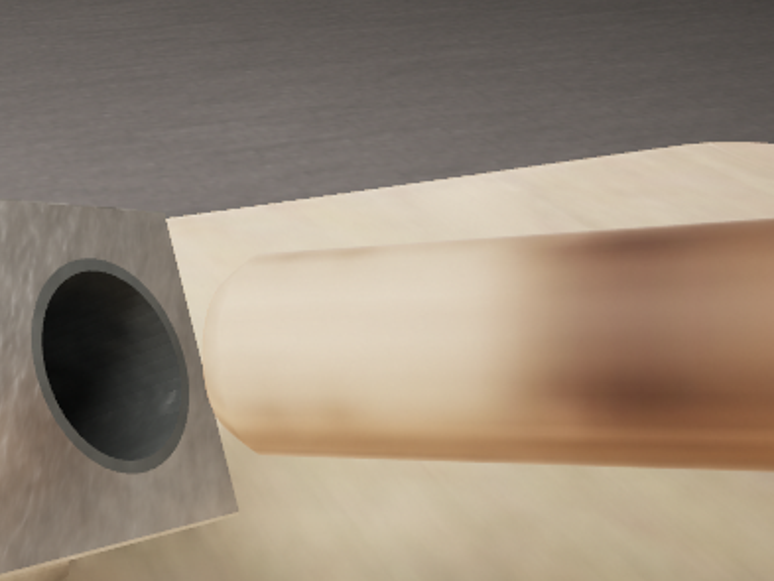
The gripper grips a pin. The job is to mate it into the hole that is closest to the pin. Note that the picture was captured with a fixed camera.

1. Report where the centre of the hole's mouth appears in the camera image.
(115, 364)

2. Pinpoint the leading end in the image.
(242, 354)

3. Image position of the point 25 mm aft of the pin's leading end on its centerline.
(421, 351)

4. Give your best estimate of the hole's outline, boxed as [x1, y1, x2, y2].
[42, 270, 180, 460]

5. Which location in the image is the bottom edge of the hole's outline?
(148, 456)

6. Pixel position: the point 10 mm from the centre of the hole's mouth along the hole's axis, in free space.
(166, 345)

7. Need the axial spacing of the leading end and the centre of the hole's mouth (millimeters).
20.6 mm

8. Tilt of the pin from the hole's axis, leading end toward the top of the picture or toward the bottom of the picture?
Up

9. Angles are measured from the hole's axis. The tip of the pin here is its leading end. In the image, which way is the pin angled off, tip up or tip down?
Tip up

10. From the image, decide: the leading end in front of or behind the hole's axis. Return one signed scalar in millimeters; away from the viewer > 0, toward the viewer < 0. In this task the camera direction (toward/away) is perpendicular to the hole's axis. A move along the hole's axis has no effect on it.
1.5

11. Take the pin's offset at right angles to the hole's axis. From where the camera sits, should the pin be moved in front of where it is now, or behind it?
in front

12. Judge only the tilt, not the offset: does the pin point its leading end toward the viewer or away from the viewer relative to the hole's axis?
Toward

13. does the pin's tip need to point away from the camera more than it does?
yes
